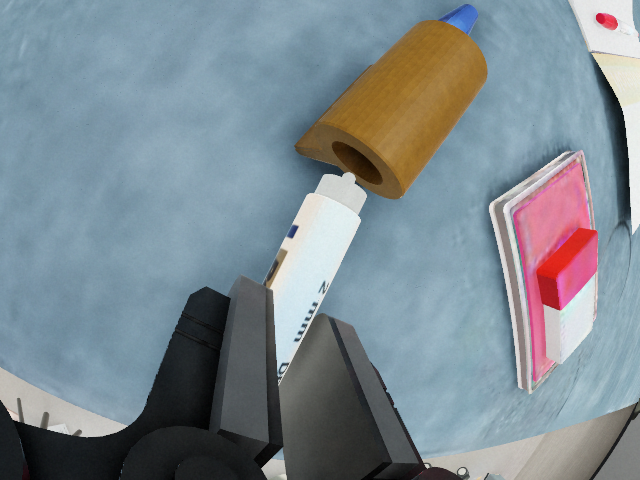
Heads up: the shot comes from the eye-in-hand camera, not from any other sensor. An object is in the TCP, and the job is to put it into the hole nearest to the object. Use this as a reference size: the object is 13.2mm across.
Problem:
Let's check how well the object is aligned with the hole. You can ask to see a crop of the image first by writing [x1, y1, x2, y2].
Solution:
[160, 70, 430, 340]
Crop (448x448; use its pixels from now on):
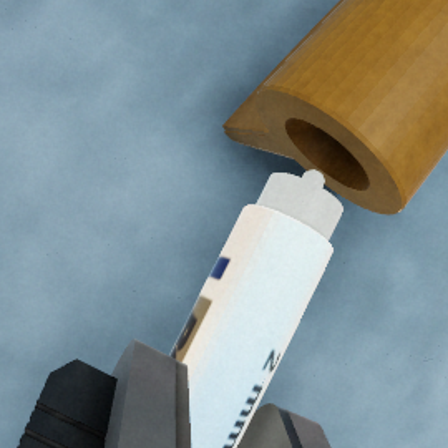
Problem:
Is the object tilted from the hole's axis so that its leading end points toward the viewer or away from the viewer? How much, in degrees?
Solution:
Away, 4 deg
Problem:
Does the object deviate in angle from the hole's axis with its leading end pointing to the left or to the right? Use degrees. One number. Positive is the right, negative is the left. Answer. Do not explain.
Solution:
-12
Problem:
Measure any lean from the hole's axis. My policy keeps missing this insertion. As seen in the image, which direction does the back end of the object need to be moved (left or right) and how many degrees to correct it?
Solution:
Left, 12 degrees
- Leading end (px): [317, 171]
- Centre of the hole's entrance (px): [326, 155]
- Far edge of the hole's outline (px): [316, 167]
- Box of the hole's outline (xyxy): [284, 118, 369, 190]
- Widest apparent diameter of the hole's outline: 106 px
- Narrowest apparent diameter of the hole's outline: 33 px
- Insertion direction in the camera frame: [0.63, -0.78, 0.05]
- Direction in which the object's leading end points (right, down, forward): [0.44, -0.89, 0.10]
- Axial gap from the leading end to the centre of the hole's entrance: 2.6 mm
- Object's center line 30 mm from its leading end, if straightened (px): [177, 343]
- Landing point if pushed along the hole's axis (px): [329, 157]
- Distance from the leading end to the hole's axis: 0.5 mm
